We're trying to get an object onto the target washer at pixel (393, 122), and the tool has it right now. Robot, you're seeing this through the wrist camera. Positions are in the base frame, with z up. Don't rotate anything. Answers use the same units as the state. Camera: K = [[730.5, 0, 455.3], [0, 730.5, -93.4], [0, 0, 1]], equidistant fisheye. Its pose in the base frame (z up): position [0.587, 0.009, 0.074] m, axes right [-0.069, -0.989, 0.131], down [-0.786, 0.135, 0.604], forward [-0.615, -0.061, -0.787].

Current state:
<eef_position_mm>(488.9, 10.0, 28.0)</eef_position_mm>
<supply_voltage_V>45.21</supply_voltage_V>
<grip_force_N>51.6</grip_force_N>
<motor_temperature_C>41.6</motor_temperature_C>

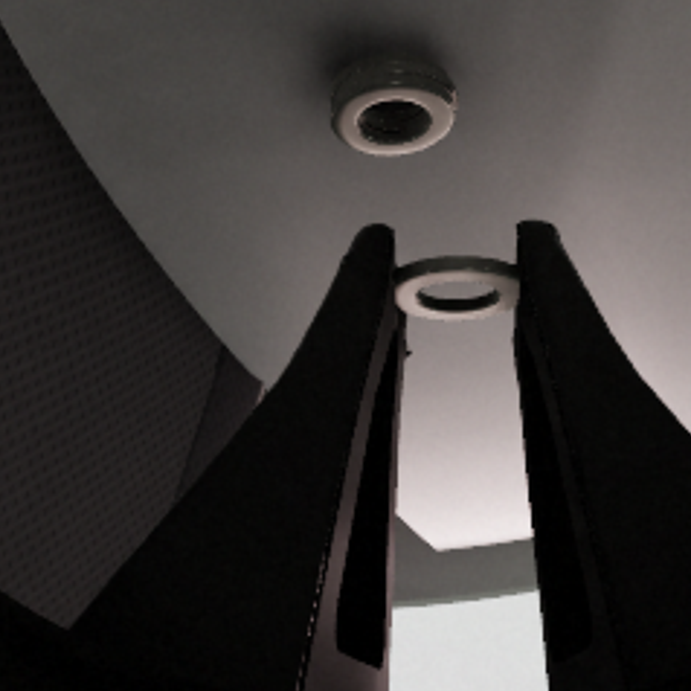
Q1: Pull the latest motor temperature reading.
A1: 41.6 C

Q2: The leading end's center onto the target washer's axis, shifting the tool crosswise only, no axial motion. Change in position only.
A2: (2.4, 6.1, 0.0)
